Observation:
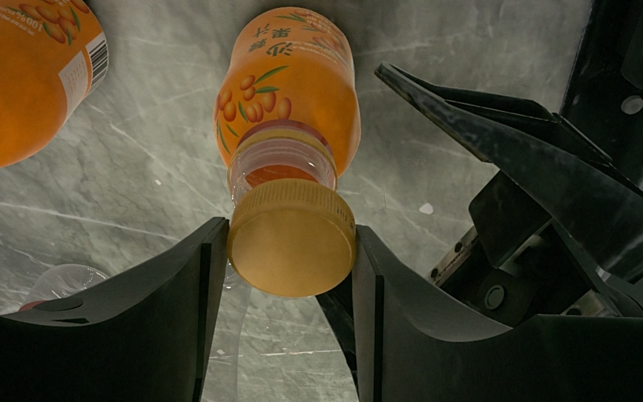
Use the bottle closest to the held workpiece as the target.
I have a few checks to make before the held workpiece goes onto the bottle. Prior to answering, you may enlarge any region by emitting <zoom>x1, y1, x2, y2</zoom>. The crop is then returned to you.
<zoom>160, 140, 380, 360</zoom>
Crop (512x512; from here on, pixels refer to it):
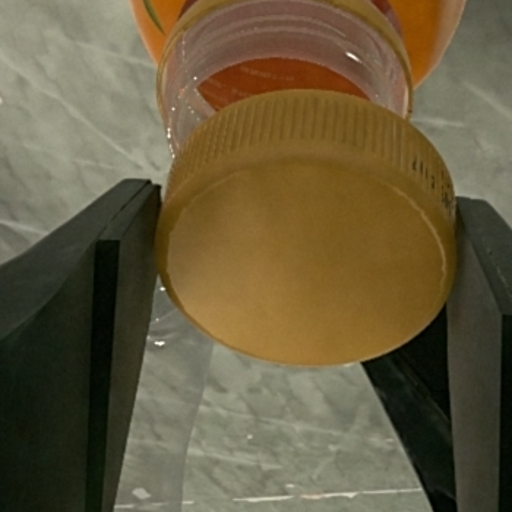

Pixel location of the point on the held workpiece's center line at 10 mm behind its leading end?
(306, 256)

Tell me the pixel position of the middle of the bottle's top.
(281, 143)

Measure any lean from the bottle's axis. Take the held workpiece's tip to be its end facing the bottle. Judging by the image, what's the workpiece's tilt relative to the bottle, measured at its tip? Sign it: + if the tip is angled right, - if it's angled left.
2°

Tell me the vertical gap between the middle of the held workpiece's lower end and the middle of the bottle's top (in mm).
13.7

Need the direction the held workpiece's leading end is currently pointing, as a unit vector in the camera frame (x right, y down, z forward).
[0.02, -0.61, 0.79]

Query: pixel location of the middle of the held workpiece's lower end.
(311, 206)

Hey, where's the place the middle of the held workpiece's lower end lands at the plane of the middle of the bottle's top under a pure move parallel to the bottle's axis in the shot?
(314, 143)

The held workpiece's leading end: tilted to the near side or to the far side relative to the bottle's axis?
far side

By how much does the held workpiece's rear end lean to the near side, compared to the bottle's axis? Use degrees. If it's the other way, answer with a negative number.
+2
